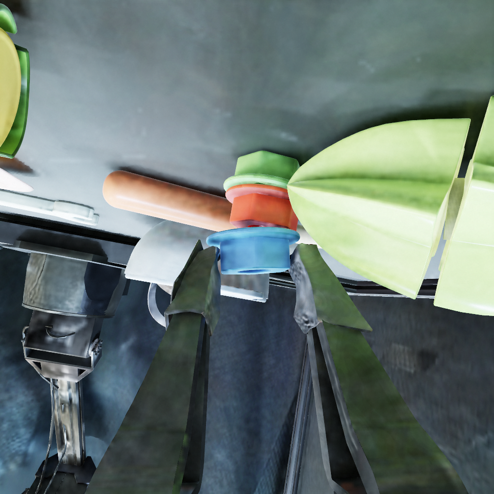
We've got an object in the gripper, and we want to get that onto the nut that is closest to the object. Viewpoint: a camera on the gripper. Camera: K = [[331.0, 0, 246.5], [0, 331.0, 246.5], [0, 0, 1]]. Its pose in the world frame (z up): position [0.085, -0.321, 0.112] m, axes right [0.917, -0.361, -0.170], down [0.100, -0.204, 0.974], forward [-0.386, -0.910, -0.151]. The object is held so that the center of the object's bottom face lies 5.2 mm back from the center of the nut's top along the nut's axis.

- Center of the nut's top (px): (262, 229)
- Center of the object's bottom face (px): (252, 236)
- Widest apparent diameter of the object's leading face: 94 px
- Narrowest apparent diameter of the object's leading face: 18 px
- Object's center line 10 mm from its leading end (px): (253, 263)
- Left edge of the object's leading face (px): (206, 238)
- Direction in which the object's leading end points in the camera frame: [-0.04, -0.99, 0.16]
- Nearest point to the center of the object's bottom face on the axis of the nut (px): (260, 242)
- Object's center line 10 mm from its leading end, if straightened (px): (248, 262)
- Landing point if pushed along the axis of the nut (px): (255, 222)

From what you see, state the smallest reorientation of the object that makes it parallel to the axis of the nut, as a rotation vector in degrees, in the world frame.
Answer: [-4, -11, 0]

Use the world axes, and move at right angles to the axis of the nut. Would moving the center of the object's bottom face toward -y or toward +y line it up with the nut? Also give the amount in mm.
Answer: -y, 9.9 mm

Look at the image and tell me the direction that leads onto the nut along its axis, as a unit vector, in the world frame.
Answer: [0.00, 0.00, -1.00]

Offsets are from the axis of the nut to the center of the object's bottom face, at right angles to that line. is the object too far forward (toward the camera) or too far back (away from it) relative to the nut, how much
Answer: too far forward, 9.3 mm

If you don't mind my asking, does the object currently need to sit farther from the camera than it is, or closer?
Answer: farther

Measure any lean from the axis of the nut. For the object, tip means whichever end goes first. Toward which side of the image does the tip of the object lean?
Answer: Left

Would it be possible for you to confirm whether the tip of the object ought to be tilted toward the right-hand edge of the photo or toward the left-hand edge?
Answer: It ought to be tilted toward the right-hand edge.
